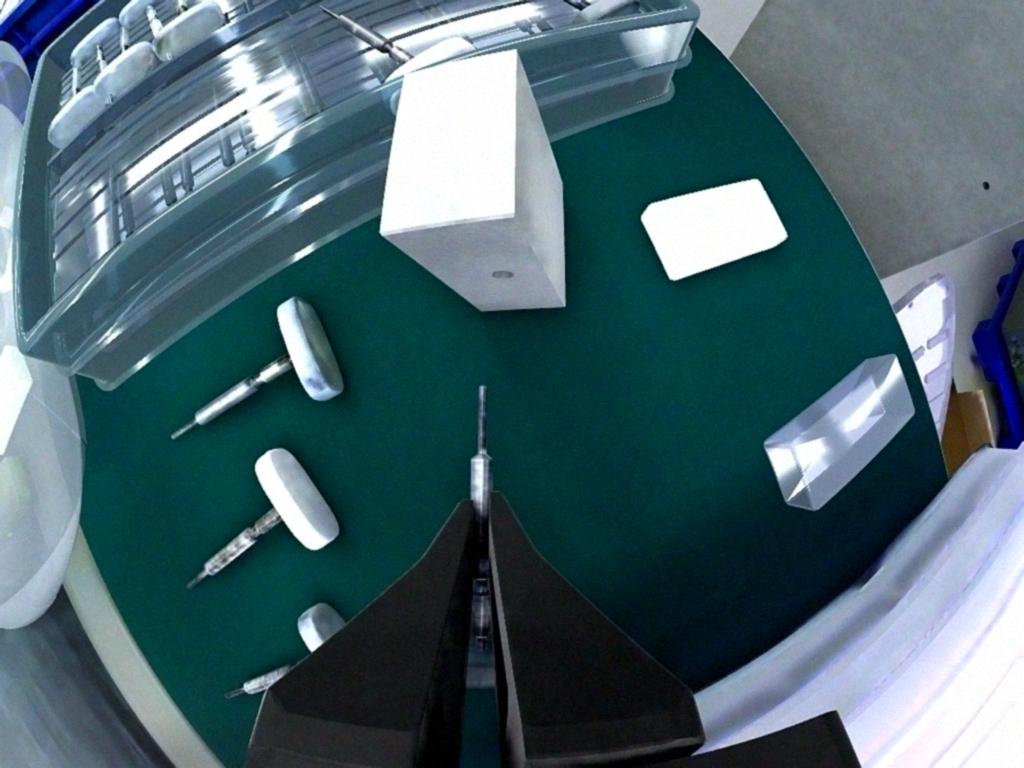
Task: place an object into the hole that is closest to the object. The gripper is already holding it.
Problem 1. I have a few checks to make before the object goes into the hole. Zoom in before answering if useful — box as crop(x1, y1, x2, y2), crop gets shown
crop(320, 230, 680, 590)
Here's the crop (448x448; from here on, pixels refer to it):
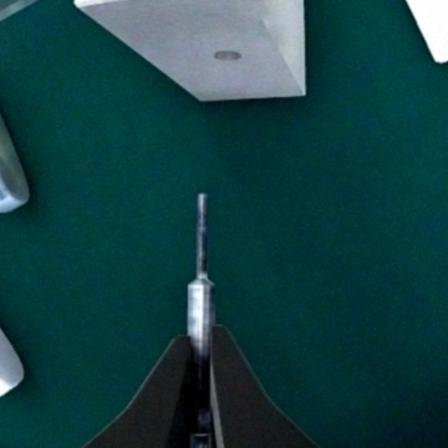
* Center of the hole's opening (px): [227, 55]
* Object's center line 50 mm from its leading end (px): [200, 427]
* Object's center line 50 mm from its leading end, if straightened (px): [200, 425]
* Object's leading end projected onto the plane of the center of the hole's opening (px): [206, 58]
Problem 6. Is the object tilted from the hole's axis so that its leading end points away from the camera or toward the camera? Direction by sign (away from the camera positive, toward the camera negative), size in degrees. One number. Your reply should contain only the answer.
1
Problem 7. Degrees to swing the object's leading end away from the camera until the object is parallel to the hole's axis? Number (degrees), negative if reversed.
-1
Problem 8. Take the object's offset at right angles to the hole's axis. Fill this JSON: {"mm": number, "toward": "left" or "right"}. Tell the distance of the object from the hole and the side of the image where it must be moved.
{"mm": 5, "toward": "right"}
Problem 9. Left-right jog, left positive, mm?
-5 mm
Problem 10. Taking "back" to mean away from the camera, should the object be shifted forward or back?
forward
